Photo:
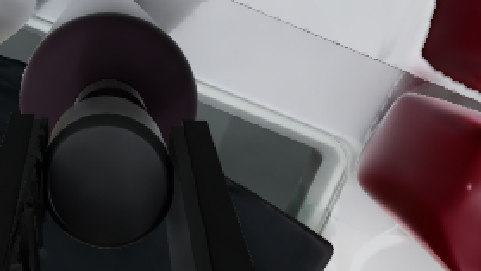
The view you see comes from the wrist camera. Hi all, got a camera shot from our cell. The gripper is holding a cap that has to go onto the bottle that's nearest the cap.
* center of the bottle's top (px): x=110, y=126
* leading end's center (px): x=106, y=153
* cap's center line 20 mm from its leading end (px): x=106, y=179
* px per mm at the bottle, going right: 3.0
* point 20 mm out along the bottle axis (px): x=111, y=149
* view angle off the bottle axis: 19.0°
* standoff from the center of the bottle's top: 18.9 mm
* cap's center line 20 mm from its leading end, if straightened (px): x=107, y=184
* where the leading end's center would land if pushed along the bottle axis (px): x=105, y=131
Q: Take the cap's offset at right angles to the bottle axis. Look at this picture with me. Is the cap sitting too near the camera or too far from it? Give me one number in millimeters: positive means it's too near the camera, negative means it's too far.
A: -1.5 mm
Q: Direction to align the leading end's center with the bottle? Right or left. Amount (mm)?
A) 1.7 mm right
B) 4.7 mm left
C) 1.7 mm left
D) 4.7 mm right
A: A
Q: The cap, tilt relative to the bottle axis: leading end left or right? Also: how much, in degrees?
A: right, 0.1°
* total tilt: 3.6°
